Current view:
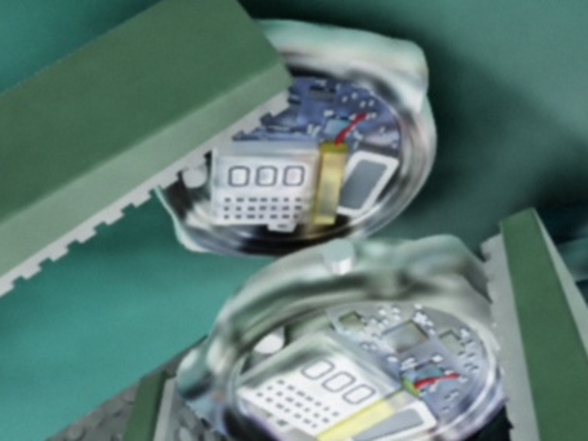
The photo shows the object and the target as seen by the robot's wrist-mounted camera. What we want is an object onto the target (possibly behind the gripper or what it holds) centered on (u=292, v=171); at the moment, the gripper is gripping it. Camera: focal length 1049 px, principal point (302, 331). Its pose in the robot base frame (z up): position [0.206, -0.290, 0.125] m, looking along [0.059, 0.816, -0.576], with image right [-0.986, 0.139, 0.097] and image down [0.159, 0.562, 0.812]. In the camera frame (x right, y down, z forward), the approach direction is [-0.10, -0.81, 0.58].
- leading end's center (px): (358, 338)
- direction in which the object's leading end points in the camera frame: [-0.07, -0.77, 0.63]
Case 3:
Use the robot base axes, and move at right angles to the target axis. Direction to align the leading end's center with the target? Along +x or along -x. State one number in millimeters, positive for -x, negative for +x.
-6.1
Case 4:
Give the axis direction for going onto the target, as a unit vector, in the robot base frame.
[0.00, 0.00, -1.00]
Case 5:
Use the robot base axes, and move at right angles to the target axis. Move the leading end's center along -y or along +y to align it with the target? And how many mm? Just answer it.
-y, 6.8 mm
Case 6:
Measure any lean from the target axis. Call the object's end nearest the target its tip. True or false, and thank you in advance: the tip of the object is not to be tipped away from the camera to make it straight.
True
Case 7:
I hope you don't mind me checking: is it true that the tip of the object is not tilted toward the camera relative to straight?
Yes
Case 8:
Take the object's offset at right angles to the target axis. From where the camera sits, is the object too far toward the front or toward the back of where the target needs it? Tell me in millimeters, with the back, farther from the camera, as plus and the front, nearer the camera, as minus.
+6.6 mm
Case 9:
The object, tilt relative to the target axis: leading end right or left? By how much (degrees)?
right, 1°
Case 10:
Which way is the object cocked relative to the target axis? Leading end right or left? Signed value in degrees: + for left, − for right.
-1
